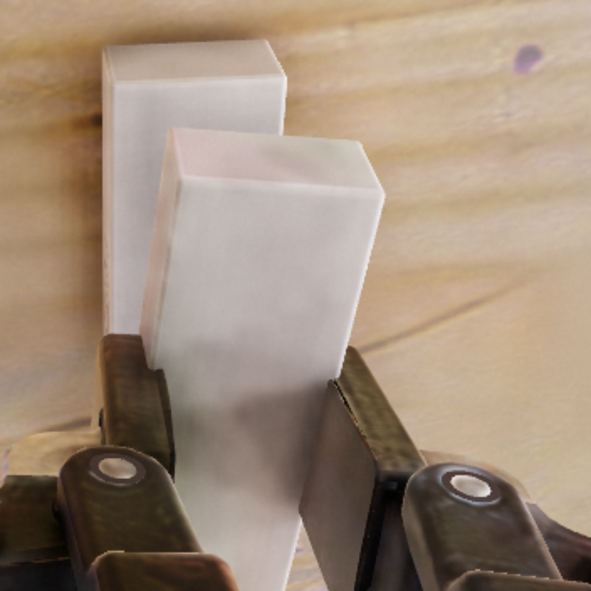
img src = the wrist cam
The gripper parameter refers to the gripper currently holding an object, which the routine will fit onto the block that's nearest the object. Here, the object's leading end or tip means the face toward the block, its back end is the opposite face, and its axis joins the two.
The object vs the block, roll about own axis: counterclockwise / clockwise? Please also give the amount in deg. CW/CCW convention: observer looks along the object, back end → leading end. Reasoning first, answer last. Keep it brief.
Across its leading end, its midline runs from [132, 368] to [304, 379]
Matched to the block, that would run from [132, 375] to [305, 372]
So it's rolled about 6° clockwise
So: Clockwise, 6°
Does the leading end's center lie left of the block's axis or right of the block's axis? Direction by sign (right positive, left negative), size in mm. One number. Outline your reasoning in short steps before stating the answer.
Leading end at [218, 373], block at [189, 309]
Gap along the axis ≈ 16.9 mm
Pushed straight on, it lands at [201, 308]
Its miss has a component of 11.2 px right
Scale that way ≈ 6.57 px/mm
Offset = 11.2 / 6.57 = 1.7 mm
So: 1.7
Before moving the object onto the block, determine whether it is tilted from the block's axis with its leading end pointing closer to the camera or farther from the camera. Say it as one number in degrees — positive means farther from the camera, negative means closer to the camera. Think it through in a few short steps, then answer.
If it were straight, the object would be seen about 38° from end-on
It's seen about 37° from end-on
Its back end leans 38 - 37 = 1° closer to the camera, so its leading end points farther from the camera
So: 1
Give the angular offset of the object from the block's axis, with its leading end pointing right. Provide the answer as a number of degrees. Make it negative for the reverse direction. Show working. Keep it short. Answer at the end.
Leading end at [218, 373]
10 mm back along its center line: [227, 417]
If it were straight, that would be at [230, 417]
The difference has a component of 3.4 px left
At about 7.48 px/mm, that's 3.4 / 7.48 = 0.5 mm
Its back end leans asin(0.5 / 10) = 3° that way, so its leading end points right
So: 3
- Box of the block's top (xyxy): [107, 76, 291, 498]
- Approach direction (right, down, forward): [-0.04, -0.54, 0.84]
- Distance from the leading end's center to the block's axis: 1.7 mm
